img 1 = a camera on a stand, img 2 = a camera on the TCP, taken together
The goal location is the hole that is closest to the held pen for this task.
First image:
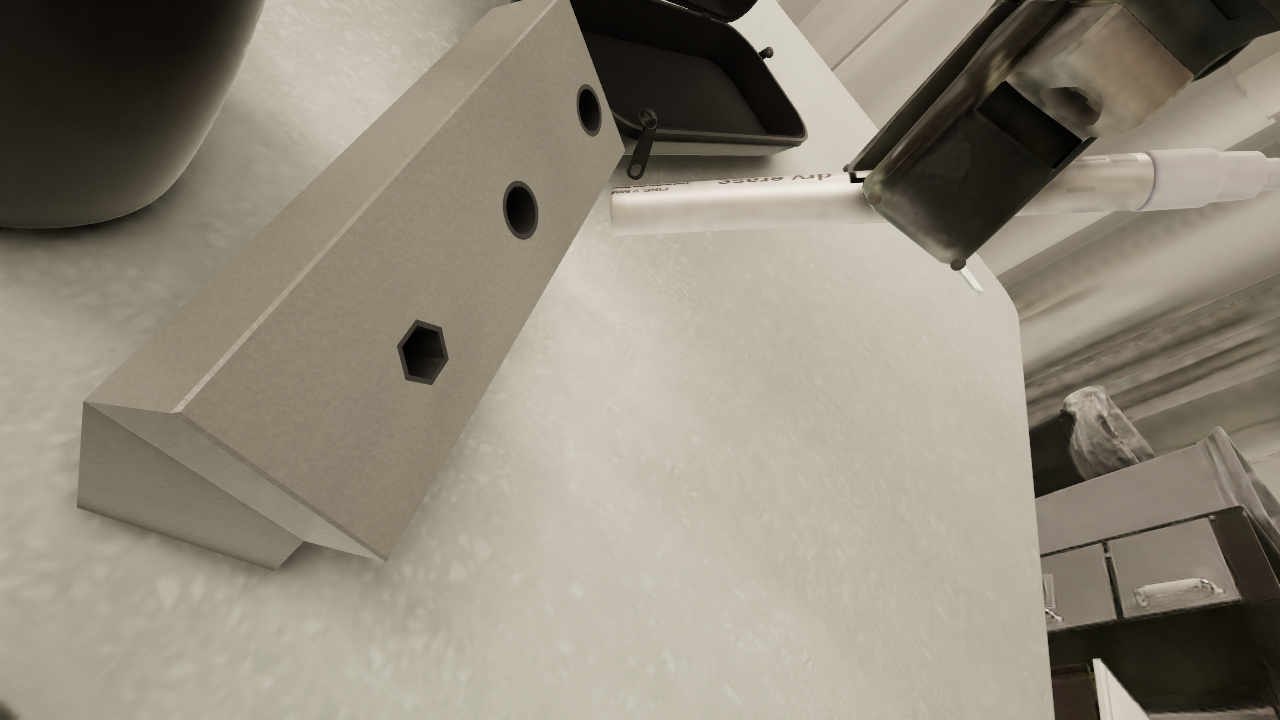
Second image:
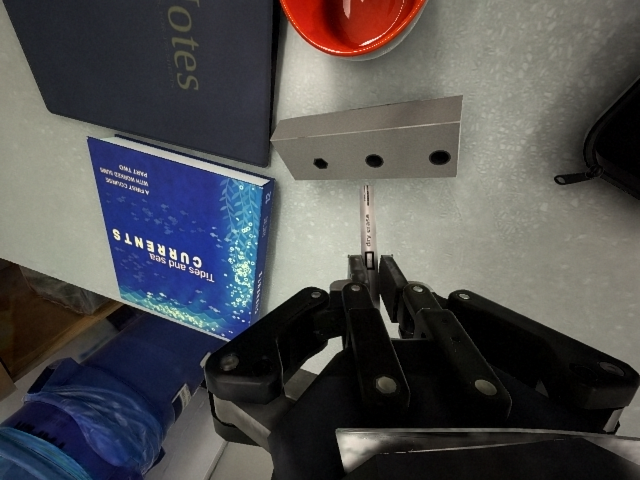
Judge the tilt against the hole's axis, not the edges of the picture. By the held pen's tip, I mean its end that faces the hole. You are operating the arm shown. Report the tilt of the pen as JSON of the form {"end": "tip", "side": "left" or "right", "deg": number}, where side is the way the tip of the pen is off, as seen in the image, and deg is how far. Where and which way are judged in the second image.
{"end": "tip", "side": "left", "deg": 15.1}
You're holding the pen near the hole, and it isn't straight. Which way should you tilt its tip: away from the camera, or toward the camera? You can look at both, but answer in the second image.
away
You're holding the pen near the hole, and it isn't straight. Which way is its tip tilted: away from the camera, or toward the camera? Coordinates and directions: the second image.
toward
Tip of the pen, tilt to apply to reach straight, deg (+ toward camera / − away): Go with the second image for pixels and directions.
-4.8°
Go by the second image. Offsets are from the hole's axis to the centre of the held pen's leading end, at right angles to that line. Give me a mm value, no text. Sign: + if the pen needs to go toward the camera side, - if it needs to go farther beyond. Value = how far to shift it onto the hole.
2
